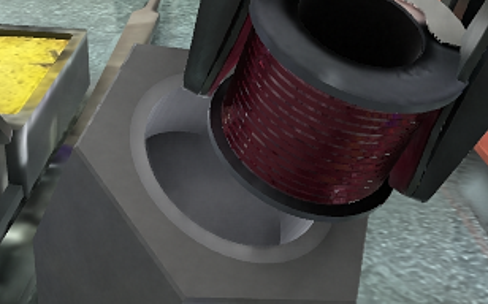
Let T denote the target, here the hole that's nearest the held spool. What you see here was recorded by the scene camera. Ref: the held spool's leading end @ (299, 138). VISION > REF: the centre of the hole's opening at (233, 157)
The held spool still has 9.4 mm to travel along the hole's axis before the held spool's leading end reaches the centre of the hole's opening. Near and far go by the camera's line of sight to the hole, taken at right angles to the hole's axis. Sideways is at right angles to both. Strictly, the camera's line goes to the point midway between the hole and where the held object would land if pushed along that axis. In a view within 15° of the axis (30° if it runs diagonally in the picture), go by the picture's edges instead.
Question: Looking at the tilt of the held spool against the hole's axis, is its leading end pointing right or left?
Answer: Right

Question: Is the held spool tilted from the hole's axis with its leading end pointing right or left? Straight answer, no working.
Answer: Right

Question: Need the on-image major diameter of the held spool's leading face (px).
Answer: 201 px

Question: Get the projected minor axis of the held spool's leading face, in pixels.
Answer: 133 px

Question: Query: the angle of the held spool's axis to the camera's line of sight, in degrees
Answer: 45°

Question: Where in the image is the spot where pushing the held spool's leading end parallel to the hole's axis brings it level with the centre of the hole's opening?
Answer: (274, 169)

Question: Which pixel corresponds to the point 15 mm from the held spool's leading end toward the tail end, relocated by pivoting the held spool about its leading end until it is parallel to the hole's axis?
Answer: (346, 82)
